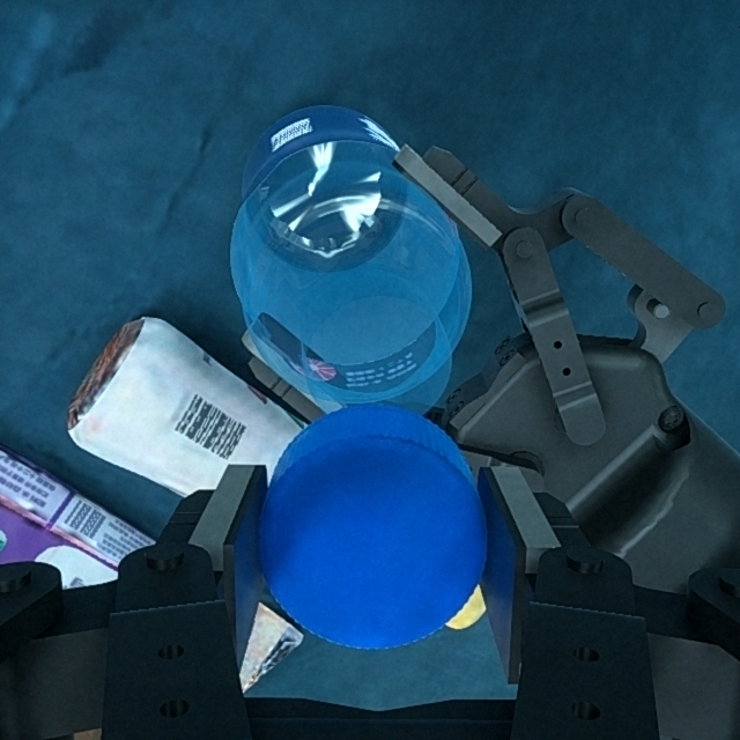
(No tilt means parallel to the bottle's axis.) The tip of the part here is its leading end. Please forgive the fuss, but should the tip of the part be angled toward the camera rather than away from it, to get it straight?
Yes
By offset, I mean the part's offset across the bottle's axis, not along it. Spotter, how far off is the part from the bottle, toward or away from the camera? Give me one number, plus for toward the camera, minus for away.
-12.2 mm
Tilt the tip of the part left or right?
Left
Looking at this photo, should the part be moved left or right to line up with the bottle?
It should be moved right.
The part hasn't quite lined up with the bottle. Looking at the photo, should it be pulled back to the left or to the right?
It should be pulled back to the right.
